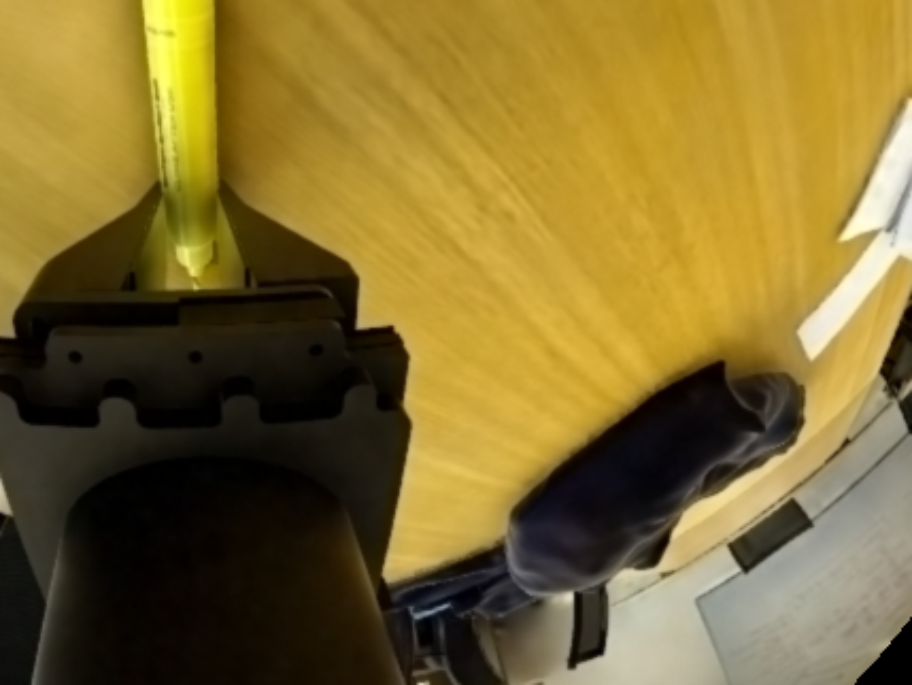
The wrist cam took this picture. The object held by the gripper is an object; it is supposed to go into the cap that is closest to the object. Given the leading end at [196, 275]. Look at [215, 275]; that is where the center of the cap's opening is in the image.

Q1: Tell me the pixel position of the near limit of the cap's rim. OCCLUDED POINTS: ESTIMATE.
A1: [216, 289]
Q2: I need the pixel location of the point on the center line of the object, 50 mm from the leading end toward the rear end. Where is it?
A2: [186, 150]
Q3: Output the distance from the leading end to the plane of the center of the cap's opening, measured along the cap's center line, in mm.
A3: 1 mm
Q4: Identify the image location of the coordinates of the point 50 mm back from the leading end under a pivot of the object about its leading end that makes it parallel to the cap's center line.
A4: [185, 151]
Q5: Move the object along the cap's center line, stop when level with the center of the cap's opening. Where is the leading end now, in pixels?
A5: [196, 276]
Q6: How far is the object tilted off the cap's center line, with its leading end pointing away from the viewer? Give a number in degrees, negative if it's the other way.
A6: -1
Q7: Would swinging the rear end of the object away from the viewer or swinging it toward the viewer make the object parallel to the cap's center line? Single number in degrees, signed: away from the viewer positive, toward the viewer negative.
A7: -1
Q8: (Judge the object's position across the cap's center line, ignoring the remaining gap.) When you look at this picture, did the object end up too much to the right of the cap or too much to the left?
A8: left
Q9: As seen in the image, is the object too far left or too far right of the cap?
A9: Too far left
